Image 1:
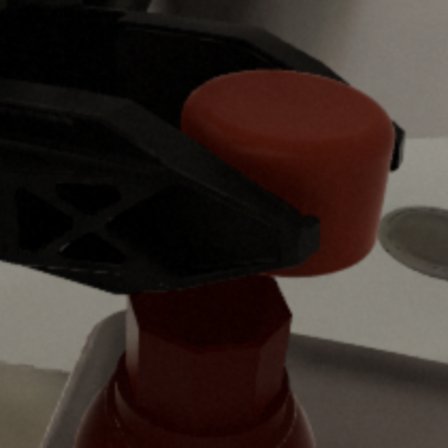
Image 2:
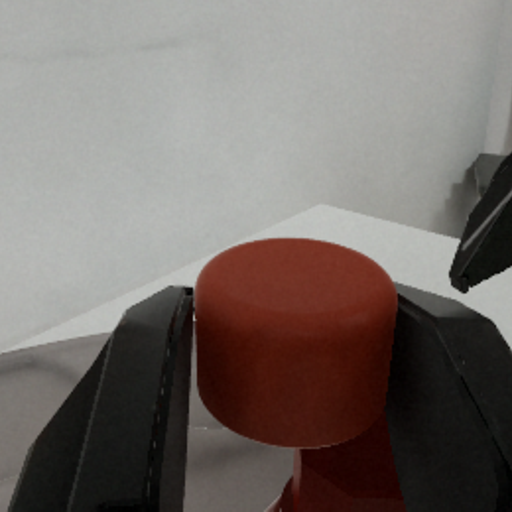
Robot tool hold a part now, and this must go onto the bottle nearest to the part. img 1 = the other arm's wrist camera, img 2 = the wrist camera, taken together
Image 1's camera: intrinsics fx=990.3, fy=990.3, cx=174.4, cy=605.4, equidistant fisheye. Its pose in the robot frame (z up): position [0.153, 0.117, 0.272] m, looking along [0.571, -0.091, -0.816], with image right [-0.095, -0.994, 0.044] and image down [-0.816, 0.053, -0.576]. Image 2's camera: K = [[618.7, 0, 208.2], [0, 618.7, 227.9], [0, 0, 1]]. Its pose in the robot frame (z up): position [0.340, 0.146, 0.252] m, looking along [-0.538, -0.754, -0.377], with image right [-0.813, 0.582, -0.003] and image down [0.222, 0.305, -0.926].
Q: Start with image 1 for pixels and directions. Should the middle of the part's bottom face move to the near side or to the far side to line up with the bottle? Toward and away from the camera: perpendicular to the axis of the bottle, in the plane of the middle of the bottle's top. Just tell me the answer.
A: near side

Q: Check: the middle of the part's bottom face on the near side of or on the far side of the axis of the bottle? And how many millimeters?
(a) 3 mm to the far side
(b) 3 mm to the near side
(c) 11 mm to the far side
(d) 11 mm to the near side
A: c

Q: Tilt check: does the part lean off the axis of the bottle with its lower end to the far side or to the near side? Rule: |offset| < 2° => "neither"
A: neither

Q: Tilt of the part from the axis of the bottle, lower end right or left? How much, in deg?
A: right, 1°
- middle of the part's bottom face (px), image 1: (277, 223)
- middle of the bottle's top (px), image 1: (210, 302)
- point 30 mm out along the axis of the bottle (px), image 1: (225, 126)
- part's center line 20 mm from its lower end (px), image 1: (290, 106)
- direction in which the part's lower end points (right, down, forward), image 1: [-0.03, 0.59, 0.80]
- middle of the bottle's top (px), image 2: (370, 441)
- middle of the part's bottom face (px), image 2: (290, 382)
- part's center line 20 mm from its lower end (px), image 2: (294, 274)
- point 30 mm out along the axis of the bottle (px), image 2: (390, 277)
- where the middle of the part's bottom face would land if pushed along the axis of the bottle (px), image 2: (287, 426)
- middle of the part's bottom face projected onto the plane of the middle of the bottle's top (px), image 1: (271, 269)

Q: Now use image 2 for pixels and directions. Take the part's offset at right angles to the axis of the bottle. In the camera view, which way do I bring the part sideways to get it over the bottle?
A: To the right

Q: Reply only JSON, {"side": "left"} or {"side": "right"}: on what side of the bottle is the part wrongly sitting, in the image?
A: {"side": "left"}
